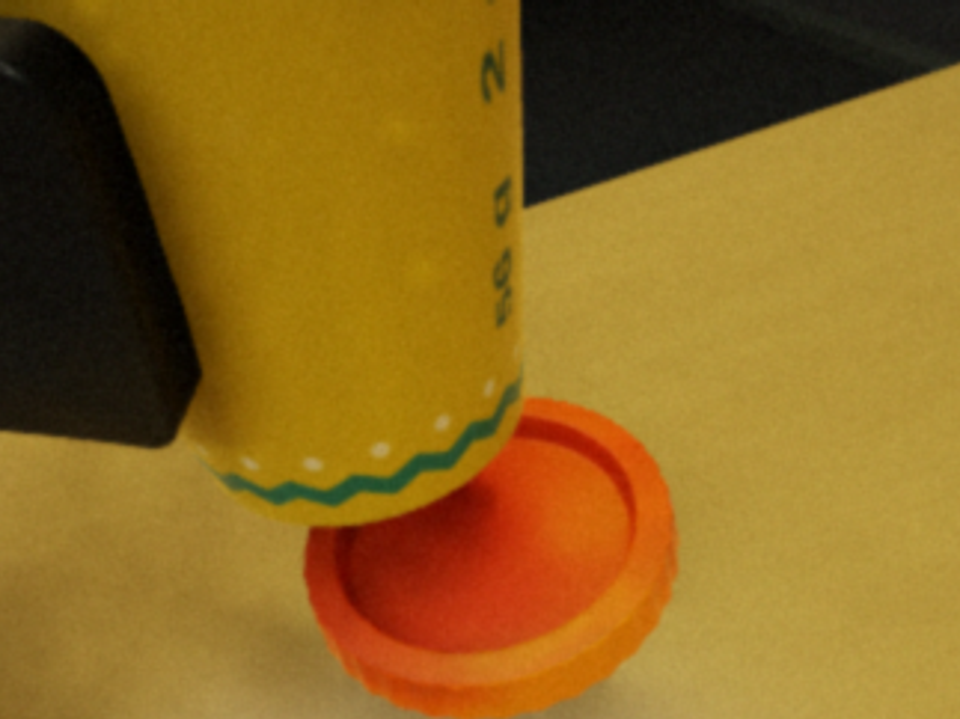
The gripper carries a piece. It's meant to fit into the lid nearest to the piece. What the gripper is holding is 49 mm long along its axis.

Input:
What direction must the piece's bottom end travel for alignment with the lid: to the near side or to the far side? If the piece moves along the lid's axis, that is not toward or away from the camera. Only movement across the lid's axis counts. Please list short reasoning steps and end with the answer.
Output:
Bottom at (367, 409), lid at (480, 517)
Gap along the axis ≈ 18.9 mm
Pushed straight in, it lands at (415, 521)
Its miss has a component of 17.7 px to the far side
Scale that way ≈ 5.61 px/mm
Offset = 17.7 / 5.61 = 3.2 mm
Answer: near side

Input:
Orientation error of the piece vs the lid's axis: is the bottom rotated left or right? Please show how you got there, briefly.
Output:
Bottom at (367, 409)
30 mm back along its center line: (249, 74)
If it were straight, that would be at (226, 81)
The difference has a component of 23.4 px right
At about 14.03 px/mm, that's 23.4 / 14.03 = 1.7 mm
Its rear end leans asin(1.7 / 30) = 3° that way, so its bottom points left
Answer: left
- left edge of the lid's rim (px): (335, 569)
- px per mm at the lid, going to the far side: 5.7
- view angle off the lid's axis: 43°
